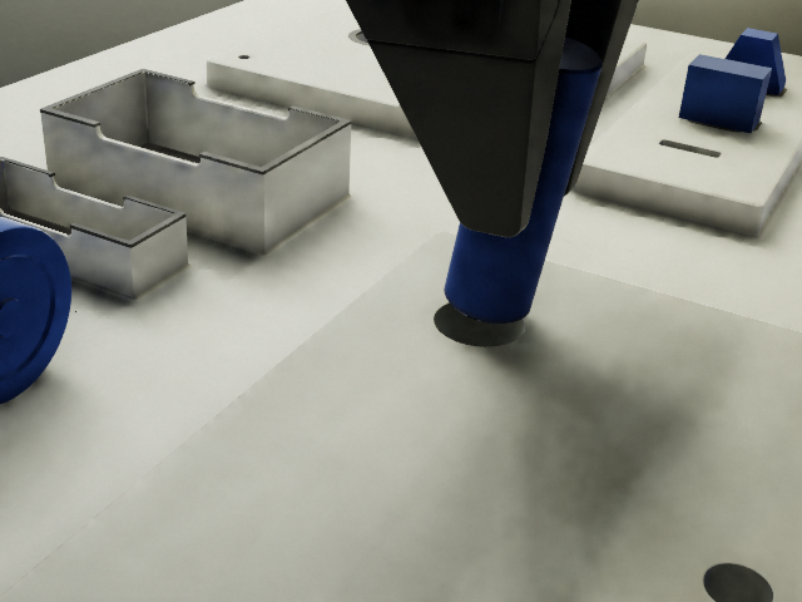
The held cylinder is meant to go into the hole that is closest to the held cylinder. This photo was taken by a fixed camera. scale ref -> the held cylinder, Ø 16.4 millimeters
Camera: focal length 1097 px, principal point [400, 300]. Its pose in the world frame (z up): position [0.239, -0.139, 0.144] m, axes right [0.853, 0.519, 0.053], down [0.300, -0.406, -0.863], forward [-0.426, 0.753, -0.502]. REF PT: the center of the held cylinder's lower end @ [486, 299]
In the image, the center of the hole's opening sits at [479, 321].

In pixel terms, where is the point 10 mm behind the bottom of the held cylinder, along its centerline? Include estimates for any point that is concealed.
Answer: [499, 253]
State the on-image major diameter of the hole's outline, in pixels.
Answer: 90 px
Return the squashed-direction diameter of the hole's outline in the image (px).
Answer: 46 px
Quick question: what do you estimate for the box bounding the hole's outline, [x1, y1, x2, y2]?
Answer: [434, 299, 524, 346]
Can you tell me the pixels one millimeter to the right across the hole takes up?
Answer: 5.4
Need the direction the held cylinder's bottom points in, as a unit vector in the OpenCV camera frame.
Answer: [-0.17, 0.81, 0.55]
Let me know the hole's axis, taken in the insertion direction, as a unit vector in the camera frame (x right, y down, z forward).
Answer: [-0.05, 0.86, 0.50]
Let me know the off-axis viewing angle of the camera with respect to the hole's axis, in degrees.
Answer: 59.1 deg
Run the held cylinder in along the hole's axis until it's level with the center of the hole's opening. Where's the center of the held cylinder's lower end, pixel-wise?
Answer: [484, 318]
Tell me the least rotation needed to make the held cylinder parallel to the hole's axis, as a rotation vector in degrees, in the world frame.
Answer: [0, -8, 0]
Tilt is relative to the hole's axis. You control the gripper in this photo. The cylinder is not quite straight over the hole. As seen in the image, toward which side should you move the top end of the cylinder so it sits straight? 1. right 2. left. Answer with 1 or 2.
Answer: 2
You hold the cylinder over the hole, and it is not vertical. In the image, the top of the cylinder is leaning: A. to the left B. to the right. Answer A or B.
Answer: B
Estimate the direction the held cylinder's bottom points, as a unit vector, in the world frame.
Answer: [-0.14, 0.00, -0.99]
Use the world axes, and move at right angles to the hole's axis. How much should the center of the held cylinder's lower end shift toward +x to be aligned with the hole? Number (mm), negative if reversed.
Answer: -0.3
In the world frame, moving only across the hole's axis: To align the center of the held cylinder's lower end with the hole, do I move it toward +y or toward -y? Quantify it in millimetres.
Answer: -y, 1.7 mm
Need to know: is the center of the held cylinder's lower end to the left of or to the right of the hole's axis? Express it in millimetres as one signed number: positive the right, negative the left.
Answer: 1.0
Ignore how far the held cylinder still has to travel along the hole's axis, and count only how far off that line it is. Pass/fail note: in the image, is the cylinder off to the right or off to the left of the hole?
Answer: Off to the right
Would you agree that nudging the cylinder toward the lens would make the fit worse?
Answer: No
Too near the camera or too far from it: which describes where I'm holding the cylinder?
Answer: Too far from it.
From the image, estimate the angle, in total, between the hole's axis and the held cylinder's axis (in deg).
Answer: 8.0 deg
